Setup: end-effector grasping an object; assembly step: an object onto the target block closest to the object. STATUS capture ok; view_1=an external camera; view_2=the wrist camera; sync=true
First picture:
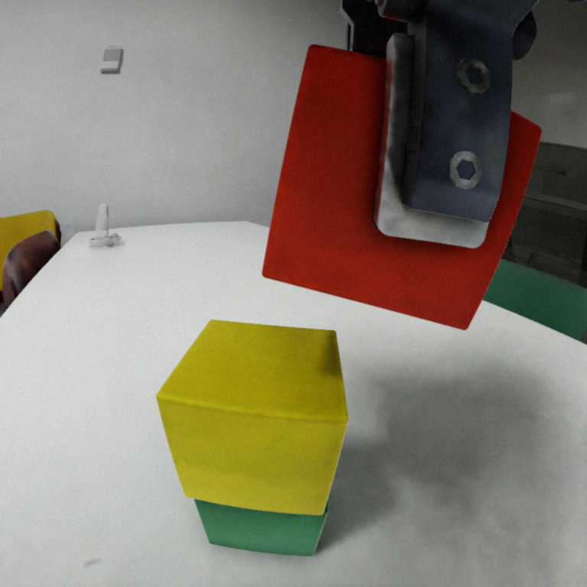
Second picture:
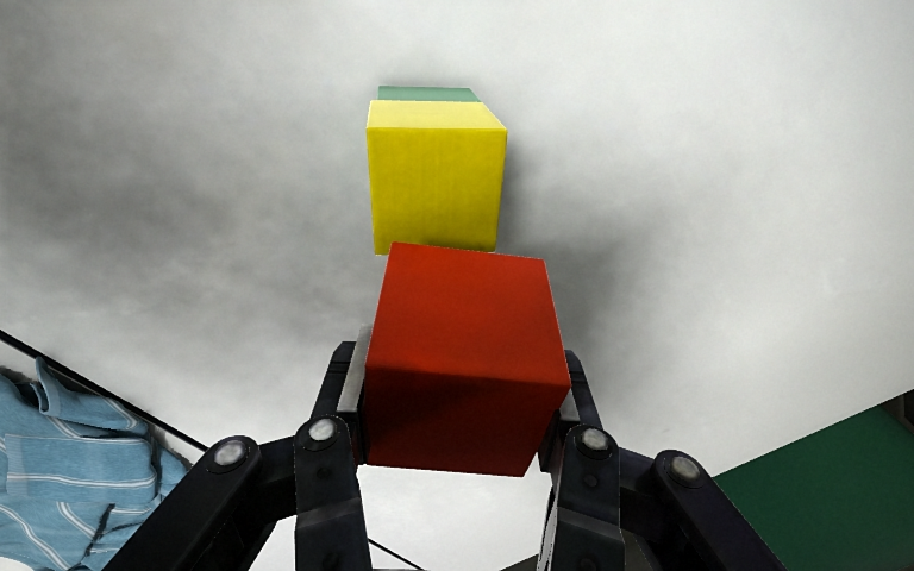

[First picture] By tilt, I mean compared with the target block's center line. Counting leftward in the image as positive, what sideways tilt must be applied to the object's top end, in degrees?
9°
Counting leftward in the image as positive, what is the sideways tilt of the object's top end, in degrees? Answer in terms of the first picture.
-9°
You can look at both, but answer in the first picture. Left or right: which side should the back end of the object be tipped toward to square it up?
Left
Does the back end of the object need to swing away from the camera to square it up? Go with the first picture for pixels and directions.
Yes
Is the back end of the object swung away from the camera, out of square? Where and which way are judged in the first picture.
No
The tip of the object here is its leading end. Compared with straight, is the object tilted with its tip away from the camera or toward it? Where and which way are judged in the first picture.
It's tilted with its tip away from the camera.
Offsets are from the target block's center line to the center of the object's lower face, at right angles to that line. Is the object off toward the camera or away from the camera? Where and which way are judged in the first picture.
away from the camera
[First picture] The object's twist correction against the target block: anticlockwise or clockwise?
The twist correction is anticlockwise.
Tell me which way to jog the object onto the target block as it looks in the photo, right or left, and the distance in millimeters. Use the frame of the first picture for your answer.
Left, 27.9 millimeters
